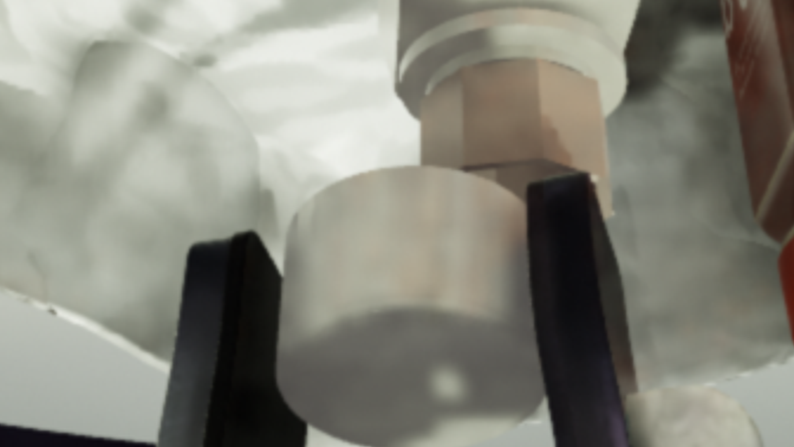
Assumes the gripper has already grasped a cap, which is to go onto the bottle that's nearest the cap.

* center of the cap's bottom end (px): [414, 250]
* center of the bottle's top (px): [517, 207]
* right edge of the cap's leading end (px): [544, 247]
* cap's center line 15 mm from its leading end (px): [413, 362]
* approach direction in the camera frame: [0.00, -0.83, 0.55]
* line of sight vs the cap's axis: 53°
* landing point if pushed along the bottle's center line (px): [415, 179]

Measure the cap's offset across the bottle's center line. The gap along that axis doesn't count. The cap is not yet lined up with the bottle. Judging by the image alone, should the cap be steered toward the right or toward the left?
Toward the right

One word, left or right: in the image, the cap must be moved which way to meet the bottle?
right

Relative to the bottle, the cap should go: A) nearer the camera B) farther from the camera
B

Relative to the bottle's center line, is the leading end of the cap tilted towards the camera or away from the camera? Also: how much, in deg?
away, 12°
